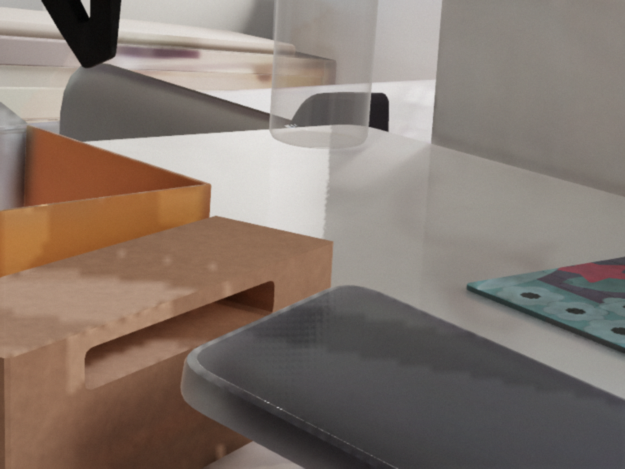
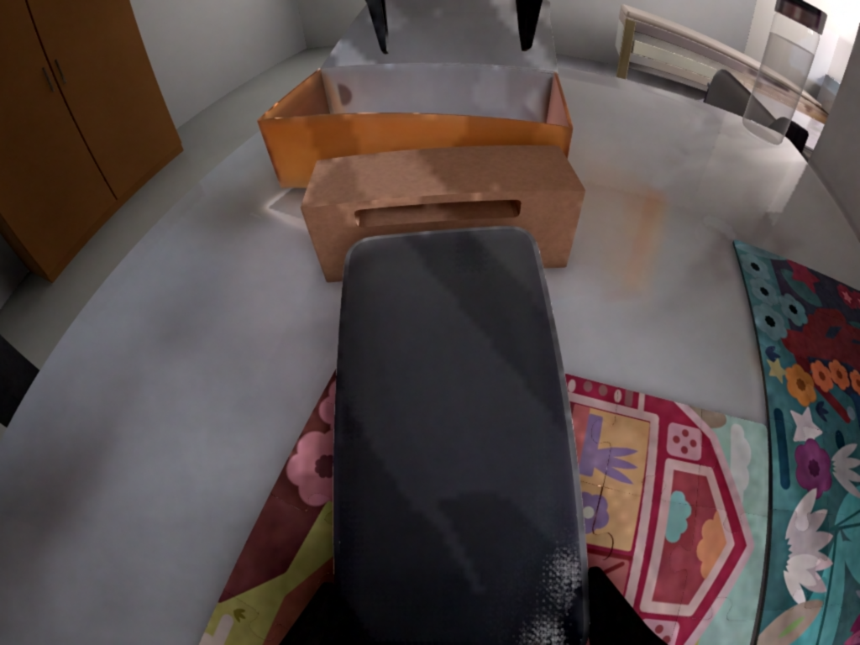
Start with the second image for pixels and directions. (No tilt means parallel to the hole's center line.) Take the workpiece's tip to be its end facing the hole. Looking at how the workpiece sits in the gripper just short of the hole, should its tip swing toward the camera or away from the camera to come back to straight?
Its tip should swing 10° away from the camera.
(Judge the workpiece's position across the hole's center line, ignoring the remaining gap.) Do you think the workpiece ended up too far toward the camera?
Yes
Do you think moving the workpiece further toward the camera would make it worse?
Yes
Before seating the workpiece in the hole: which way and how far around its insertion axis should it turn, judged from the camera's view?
clockwise 2°
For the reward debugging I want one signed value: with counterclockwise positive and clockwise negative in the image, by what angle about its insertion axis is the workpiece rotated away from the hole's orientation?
2°
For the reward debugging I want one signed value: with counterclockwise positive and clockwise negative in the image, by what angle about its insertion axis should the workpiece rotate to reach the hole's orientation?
-2°
